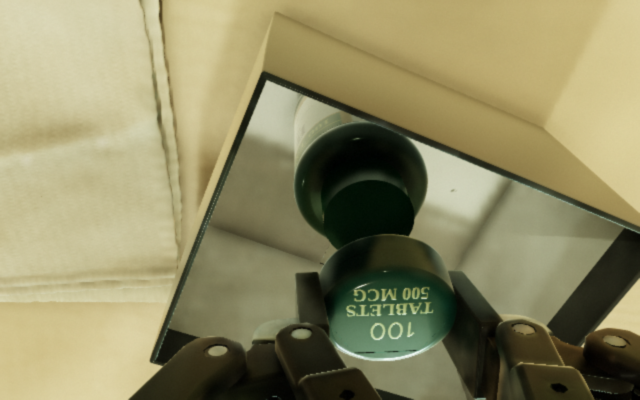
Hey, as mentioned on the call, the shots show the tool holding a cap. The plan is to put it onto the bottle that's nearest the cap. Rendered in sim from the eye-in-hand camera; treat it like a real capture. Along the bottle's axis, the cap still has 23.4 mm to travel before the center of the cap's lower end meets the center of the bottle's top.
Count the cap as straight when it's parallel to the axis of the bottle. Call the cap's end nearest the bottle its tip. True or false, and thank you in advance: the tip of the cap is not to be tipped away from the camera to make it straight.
False
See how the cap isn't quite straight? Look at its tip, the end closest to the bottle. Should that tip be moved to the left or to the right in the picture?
Left
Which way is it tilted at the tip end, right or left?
right
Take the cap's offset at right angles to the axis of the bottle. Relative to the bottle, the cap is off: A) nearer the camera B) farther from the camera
B
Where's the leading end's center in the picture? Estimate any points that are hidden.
(382, 281)
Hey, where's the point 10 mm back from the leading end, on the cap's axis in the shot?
(386, 306)
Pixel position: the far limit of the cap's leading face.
(392, 322)
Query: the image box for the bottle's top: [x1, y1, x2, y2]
[323, 179, 414, 259]
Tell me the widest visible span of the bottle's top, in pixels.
92
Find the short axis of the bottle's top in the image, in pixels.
78
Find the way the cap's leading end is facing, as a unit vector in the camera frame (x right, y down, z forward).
[-0.02, -0.61, 0.79]
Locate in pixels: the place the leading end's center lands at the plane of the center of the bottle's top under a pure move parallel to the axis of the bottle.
(372, 240)
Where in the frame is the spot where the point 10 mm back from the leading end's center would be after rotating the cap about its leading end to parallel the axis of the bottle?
(387, 302)
